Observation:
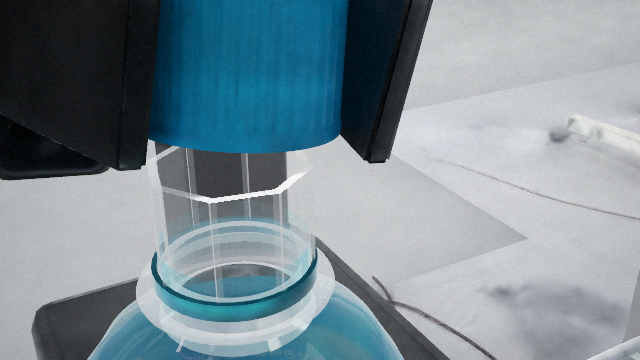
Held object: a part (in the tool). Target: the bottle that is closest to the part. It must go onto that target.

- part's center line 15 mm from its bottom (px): (237, 16)
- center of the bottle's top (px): (229, 163)
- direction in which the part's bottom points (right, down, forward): [-0.08, 0.95, 0.31]
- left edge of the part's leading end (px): (118, 116)
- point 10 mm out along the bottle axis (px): (225, 101)

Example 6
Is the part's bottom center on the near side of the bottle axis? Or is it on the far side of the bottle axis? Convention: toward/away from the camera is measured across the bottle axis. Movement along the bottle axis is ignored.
near side
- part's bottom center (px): (232, 122)

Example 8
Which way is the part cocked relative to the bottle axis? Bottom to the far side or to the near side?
near side
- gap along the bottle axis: 7.9 mm
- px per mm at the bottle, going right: 6.6

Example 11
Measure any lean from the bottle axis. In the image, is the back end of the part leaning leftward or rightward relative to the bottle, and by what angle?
Rightward, 6°

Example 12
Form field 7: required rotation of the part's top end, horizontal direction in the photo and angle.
Left, 6°
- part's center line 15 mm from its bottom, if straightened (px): (226, 18)
